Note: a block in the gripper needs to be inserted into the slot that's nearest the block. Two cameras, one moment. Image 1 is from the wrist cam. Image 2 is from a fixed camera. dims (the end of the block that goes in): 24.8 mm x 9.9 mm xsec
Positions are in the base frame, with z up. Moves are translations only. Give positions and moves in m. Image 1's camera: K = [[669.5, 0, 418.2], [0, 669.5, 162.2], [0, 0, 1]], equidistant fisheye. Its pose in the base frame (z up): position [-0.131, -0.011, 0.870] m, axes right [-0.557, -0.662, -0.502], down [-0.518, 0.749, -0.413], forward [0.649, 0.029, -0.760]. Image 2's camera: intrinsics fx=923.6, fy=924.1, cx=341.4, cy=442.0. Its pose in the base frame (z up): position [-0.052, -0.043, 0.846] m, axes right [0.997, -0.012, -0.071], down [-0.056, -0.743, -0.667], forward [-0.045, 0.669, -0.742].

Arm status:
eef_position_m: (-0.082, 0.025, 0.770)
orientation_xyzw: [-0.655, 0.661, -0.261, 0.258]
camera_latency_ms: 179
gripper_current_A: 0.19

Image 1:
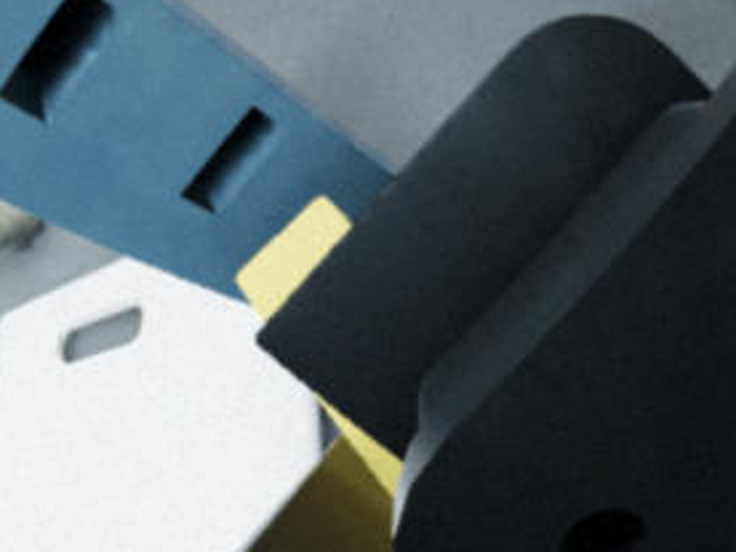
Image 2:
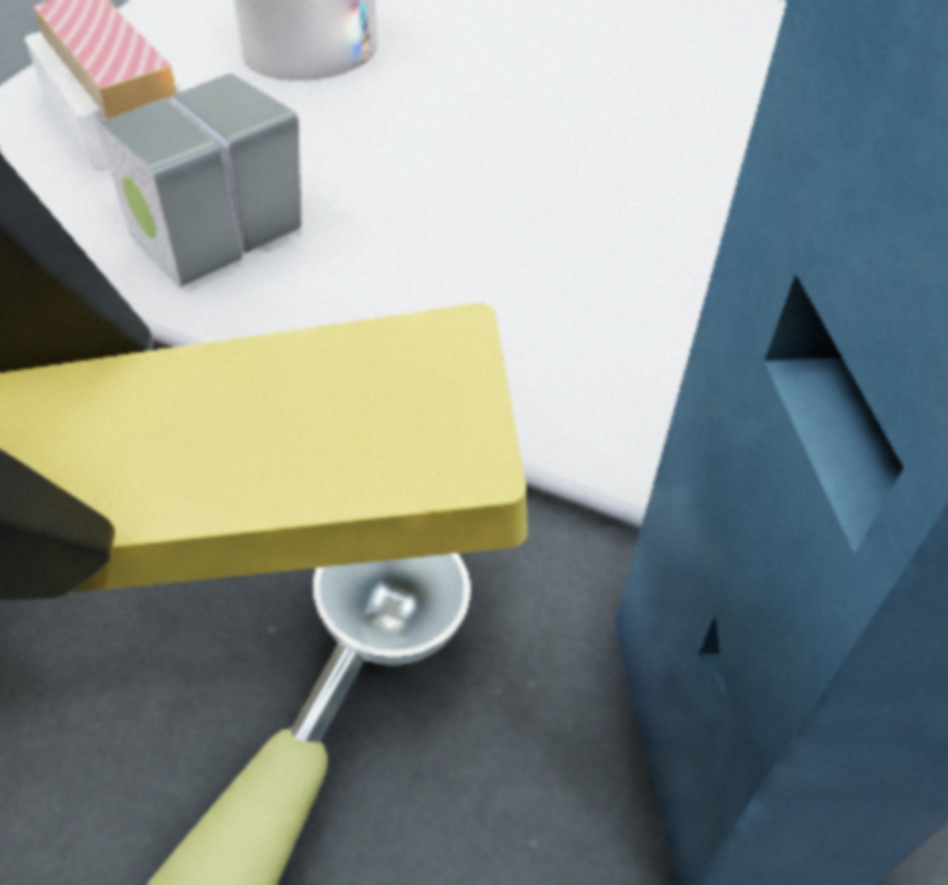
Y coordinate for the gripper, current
0.025 m
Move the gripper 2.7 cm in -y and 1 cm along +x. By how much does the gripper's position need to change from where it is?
(0.010, -0.027, 0.000)
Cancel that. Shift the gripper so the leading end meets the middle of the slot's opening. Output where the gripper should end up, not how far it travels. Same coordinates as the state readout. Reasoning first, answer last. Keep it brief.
Now at (-0.082, 0.025, 0.770)
Move by (0.032, 0.000, 0.000)
x: -0.082 + 0.032 = -0.050
y: 0.025 + 0.000 = 0.025
z: 0.770 + 0.000 = 0.770
Answer: (-0.050, 0.025, 0.770)
